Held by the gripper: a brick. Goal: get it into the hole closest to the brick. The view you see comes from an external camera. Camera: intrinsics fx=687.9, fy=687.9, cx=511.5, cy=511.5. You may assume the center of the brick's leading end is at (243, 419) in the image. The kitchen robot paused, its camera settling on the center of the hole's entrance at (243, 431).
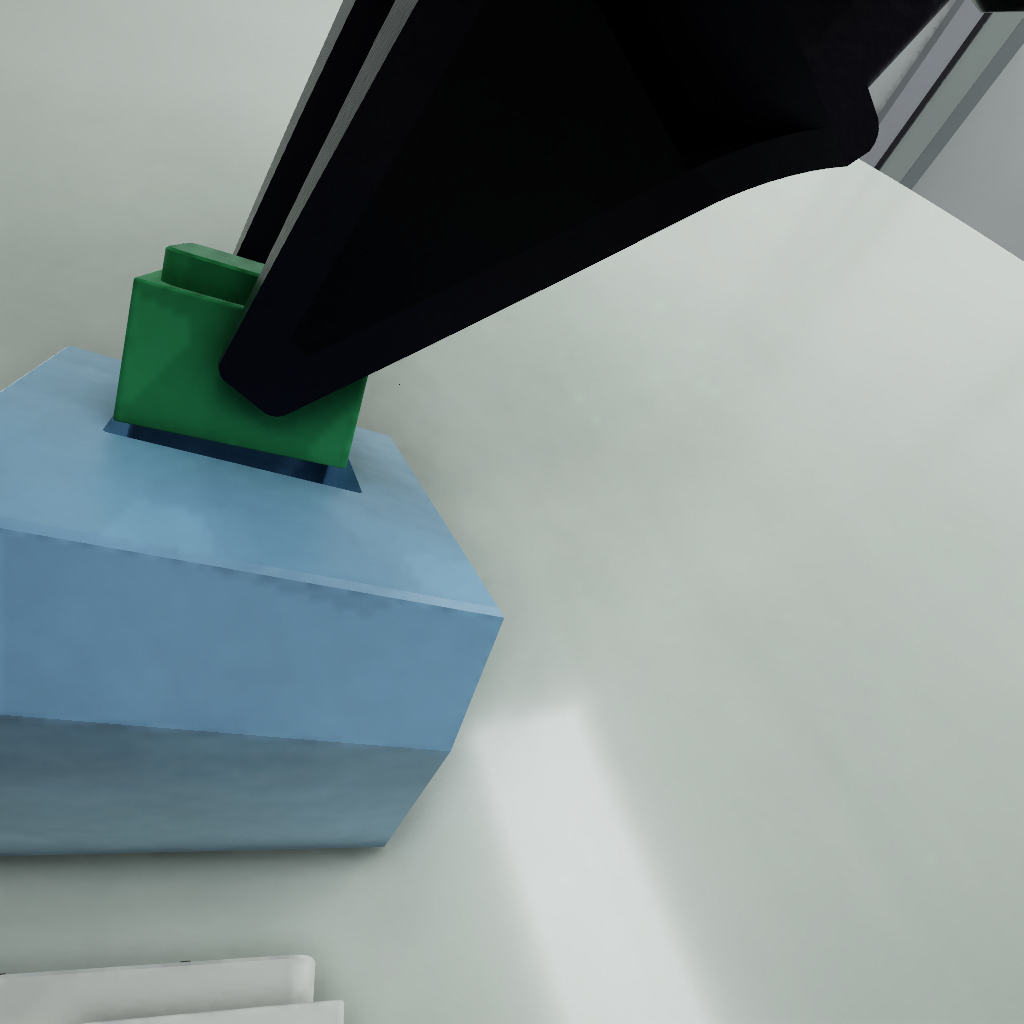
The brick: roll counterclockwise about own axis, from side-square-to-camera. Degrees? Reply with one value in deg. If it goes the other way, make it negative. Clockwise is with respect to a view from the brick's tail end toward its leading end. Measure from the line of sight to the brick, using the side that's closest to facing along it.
-1
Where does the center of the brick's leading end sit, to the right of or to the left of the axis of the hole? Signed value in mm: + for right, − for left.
-0.5
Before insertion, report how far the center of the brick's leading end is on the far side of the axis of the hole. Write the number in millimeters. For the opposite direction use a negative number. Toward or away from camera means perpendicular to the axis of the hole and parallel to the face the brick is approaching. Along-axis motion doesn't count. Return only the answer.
1.7
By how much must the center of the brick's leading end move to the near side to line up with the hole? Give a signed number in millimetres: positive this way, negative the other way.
1.7
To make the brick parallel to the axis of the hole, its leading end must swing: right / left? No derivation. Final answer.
left
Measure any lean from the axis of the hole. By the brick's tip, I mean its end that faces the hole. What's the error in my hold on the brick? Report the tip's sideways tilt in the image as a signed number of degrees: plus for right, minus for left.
3°
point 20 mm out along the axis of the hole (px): (276, 311)
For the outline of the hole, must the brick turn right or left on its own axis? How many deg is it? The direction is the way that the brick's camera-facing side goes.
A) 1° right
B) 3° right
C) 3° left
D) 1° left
B
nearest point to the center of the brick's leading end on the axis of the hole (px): (246, 422)
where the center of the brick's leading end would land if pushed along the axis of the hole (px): (241, 428)
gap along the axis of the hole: 1.6 mm
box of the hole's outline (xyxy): [101, 377, 362, 493]
